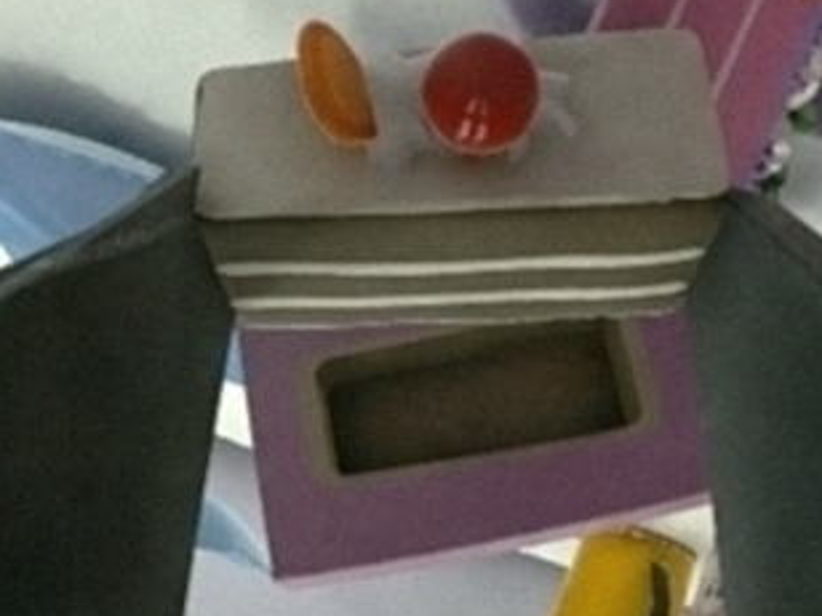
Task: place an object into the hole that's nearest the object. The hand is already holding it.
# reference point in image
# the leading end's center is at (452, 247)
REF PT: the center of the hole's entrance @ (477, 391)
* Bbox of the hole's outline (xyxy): [311, 298, 646, 485]
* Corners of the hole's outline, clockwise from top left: (311, 356), (612, 298), (646, 422), (332, 485)
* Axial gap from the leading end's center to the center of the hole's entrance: 75.4 mm
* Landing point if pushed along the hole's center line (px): (455, 383)
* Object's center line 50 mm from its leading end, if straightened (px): (448, 67)
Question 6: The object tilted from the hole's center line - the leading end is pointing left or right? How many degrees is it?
Left, 1.4 degrees
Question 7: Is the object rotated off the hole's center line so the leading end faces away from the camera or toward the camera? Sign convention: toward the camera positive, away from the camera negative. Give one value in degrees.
3.2
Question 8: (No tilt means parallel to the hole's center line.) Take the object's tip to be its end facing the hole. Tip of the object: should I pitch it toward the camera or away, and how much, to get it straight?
Away, 3.2°
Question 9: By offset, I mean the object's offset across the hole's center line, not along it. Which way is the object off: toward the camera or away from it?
Away from the camera, 1.8 mm.
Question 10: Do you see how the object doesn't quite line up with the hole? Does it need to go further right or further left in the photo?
It needs to go further right.
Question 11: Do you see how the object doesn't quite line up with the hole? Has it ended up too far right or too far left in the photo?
It's ended up too far left.
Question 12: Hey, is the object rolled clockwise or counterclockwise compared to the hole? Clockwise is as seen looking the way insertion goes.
Clockwise
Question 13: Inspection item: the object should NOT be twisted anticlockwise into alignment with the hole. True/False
False
